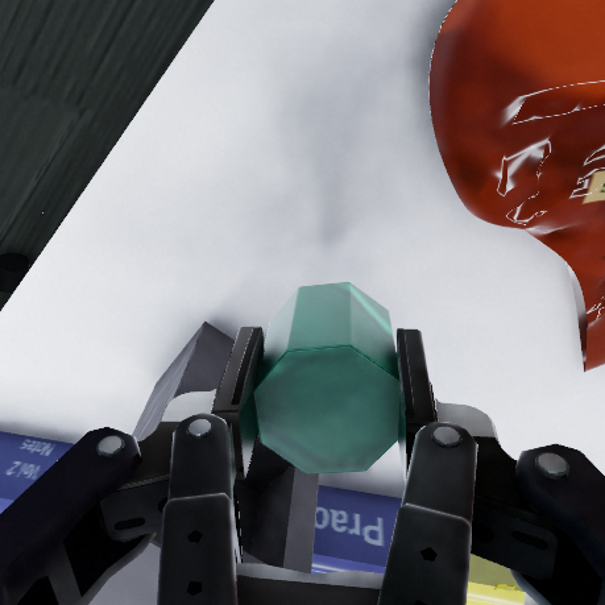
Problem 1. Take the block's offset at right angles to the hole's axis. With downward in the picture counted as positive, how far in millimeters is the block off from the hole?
-3.2 mm
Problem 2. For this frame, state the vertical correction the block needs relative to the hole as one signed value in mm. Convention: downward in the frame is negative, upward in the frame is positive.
-3.2 mm
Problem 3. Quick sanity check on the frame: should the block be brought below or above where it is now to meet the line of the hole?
Below
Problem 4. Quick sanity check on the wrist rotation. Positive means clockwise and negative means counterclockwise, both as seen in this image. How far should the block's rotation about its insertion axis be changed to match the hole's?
-3°
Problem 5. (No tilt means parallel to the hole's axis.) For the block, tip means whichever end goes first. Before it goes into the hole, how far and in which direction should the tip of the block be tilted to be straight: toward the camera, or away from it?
5° away from the camera
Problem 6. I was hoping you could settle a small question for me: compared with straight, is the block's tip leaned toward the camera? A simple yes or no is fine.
Yes
